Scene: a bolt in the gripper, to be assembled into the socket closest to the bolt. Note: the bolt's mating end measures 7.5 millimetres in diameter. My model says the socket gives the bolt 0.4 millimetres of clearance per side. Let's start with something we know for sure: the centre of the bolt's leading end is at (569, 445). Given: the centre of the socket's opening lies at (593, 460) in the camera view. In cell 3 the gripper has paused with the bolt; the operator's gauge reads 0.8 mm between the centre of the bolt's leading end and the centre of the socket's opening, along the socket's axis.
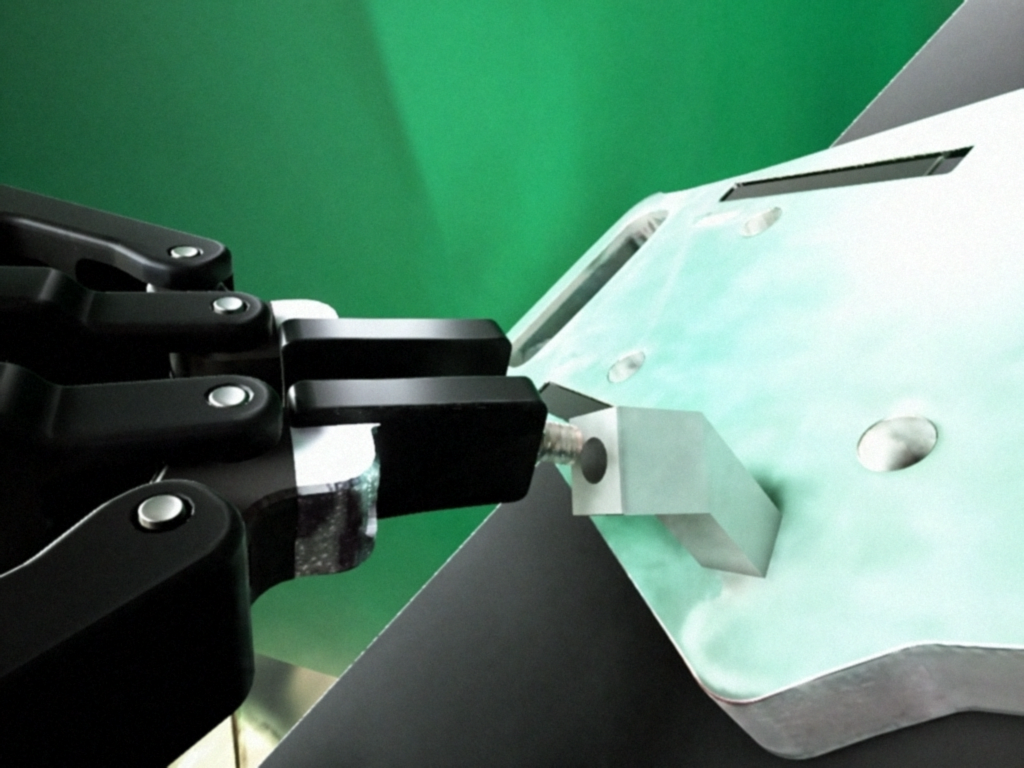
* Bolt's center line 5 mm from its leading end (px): (548, 441)
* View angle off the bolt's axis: 52 degrees
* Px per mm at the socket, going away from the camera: 3.2
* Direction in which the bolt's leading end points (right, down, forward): [0.82, 0.18, 0.54]
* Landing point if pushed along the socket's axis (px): (572, 445)

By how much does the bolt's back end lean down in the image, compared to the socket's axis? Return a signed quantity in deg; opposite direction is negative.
-6

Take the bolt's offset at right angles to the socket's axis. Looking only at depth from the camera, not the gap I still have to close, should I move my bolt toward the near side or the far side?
Toward the near side.

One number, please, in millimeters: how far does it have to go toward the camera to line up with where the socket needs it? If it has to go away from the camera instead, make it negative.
+7 mm

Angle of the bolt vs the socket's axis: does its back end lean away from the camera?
No

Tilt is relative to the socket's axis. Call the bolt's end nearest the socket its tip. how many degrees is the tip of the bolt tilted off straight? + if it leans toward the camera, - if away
-6°
